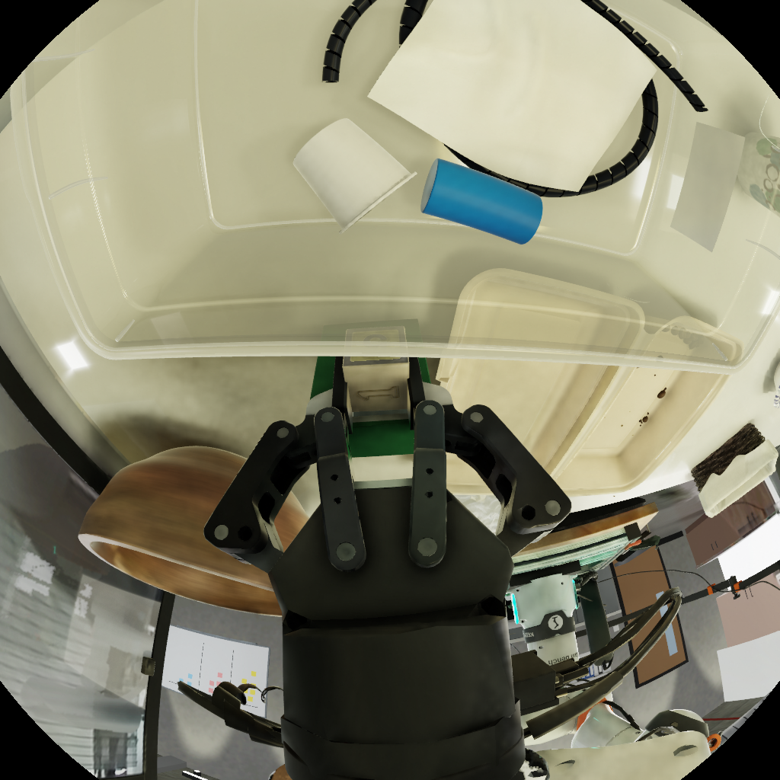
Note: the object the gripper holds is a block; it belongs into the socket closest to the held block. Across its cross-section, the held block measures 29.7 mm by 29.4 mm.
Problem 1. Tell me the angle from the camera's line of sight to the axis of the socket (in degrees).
46°
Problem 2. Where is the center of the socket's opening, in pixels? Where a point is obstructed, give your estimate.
(378, 392)
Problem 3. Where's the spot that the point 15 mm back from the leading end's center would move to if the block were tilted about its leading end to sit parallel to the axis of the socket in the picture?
(377, 368)
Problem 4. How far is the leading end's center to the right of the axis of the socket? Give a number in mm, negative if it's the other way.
0
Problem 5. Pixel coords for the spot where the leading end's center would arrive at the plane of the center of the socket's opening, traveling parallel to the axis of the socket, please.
(379, 394)
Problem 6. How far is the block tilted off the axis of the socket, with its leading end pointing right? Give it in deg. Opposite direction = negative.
0
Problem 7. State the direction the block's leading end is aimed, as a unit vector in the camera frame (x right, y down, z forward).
[0.04, 0.71, 0.70]
